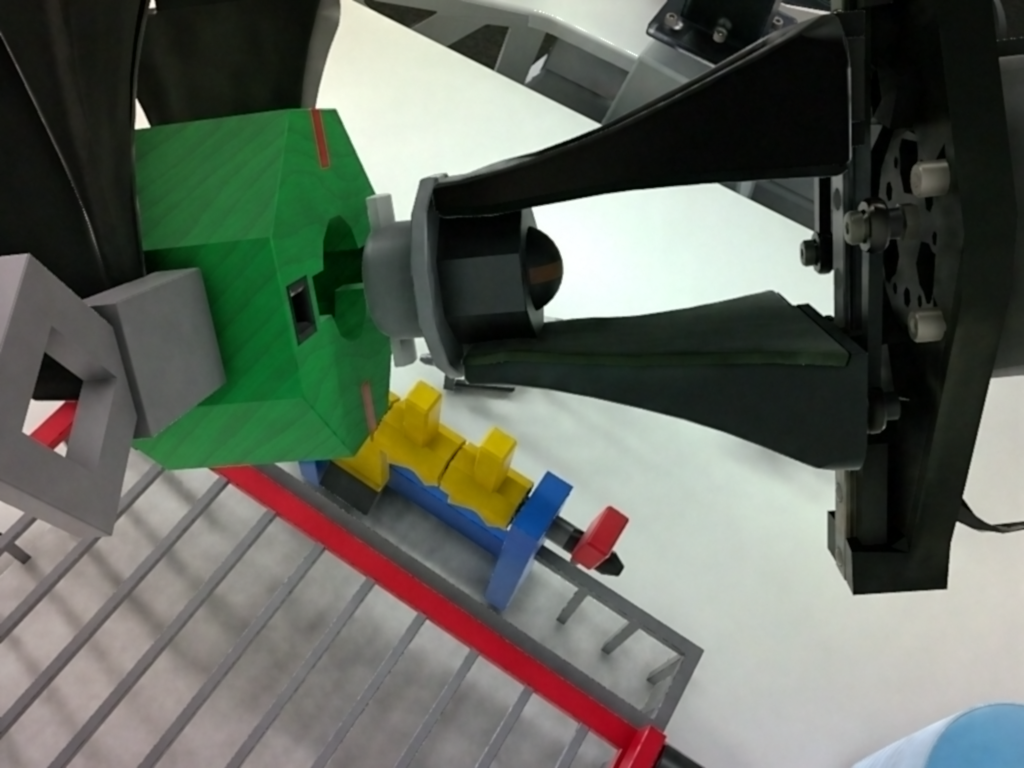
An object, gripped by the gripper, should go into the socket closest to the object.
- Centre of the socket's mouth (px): [345, 279]
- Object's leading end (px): [380, 282]
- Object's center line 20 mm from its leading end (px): [474, 273]
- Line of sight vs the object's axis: 70.7 degrees
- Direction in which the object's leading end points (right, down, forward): [-0.98, 0.06, 0.19]
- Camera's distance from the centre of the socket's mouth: 17.5 cm
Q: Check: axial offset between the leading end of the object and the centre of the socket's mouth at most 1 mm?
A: No
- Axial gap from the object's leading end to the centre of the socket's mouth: 5.8 mm
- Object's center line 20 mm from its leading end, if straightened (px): [476, 272]
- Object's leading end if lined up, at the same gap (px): [373, 276]
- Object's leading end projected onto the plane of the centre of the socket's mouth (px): [353, 285]
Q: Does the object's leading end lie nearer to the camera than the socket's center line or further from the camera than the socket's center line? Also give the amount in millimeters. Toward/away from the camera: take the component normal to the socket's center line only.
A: 5.0 mm further
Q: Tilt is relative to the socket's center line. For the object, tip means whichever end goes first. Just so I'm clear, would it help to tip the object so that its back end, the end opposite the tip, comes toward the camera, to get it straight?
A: No
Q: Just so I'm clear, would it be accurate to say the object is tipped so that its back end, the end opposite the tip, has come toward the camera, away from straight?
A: Yes
